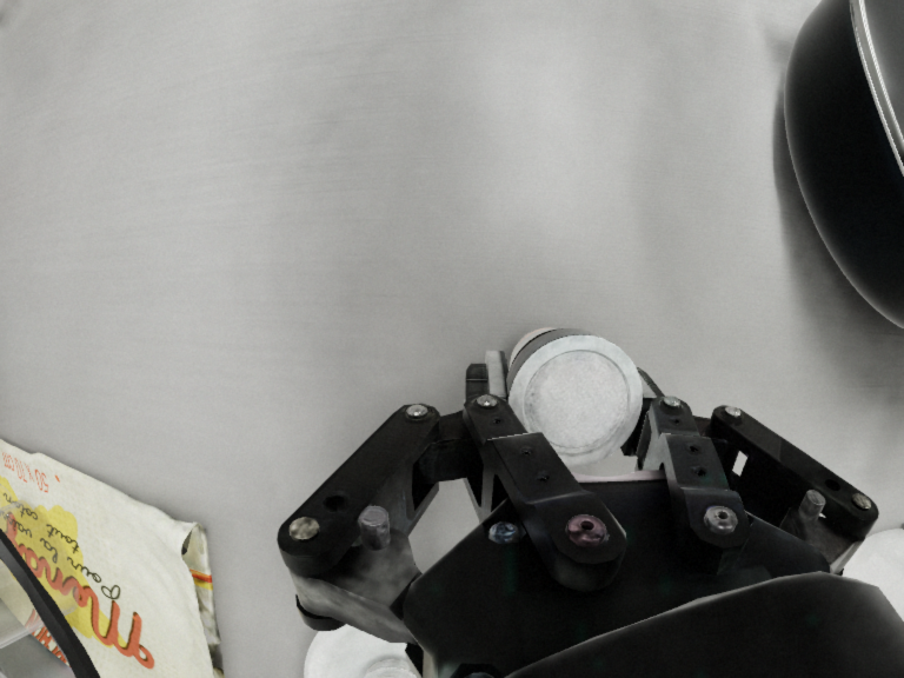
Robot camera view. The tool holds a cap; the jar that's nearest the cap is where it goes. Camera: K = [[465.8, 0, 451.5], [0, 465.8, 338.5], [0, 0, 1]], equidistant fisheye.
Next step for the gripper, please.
Swing the cap's tail end 6.7 degrees left and 8.4 degrees toward the top of the picture, pivoting on its leading end. Shift the cap 0.5 mm right. Then guide it straight on.
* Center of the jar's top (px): (564, 386)
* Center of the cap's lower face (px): (568, 392)
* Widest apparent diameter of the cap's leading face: 129 px
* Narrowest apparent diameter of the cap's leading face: 119 px
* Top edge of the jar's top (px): (564, 327)
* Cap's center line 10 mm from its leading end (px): (575, 402)
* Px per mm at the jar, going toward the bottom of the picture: 2.8
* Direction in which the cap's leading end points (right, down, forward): [0.02, -0.17, 0.98]
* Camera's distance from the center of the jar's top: 16.5 cm

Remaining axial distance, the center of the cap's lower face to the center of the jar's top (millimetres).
Unclear from nearly end-on: about 14 to 32 mm. A side view would settle it.
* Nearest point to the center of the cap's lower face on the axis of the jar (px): (569, 393)
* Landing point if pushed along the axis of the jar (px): (562, 385)
